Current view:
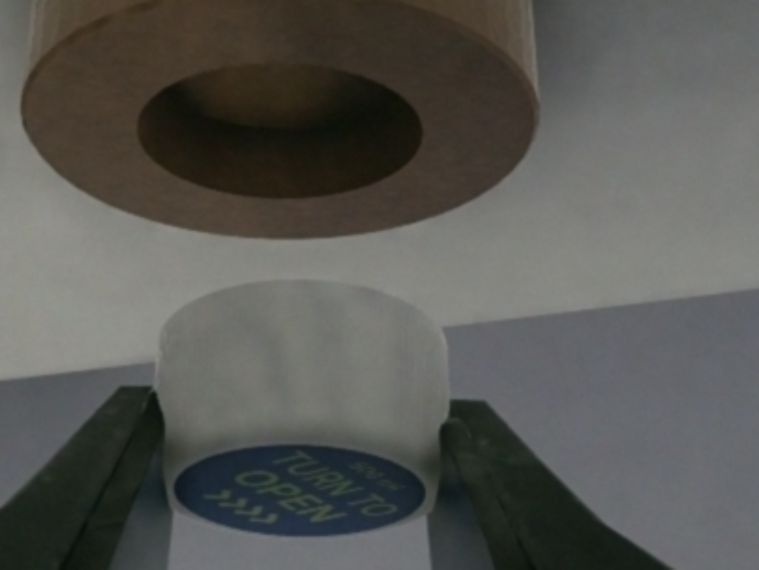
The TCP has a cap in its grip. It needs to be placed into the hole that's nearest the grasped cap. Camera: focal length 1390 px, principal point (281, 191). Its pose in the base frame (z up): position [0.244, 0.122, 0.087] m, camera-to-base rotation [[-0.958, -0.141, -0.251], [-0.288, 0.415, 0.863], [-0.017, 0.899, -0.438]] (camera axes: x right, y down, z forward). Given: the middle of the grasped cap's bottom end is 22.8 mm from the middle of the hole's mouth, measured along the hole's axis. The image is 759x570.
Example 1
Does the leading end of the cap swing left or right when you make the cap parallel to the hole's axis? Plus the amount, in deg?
0°
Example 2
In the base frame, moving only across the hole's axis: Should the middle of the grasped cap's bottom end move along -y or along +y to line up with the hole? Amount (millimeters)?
-y, 3.4 mm
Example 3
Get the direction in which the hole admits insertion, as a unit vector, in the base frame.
[0.00, 0.00, -1.00]
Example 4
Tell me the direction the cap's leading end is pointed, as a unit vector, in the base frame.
[-0.04, 0.12, -0.99]
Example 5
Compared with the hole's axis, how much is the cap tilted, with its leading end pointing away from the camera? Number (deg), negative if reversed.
7
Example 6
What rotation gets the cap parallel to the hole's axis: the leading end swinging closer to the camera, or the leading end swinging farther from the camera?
closer
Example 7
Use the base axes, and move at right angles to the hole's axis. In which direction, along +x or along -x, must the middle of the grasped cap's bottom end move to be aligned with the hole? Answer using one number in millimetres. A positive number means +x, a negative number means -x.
3.9
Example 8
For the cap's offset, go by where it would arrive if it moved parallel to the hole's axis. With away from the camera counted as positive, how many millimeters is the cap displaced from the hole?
4.3 mm
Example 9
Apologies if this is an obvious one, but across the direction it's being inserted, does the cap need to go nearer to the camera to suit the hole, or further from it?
nearer
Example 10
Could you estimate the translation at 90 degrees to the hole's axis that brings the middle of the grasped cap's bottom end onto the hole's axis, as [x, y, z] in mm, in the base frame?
[3.9, -3.4, 0.0]
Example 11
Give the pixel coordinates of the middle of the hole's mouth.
(279, 136)
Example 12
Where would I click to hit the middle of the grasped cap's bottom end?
(302, 349)
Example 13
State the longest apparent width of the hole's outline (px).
286 px
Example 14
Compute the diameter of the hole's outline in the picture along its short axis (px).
135 px
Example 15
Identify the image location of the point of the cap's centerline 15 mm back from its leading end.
(299, 485)
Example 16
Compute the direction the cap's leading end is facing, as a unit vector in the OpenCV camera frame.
[0.02, -0.84, 0.55]
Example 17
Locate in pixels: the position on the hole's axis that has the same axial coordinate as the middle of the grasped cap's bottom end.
(275, 334)
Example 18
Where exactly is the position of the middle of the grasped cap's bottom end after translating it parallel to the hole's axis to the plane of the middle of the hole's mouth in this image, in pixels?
(304, 155)
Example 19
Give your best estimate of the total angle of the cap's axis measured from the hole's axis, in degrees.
7°
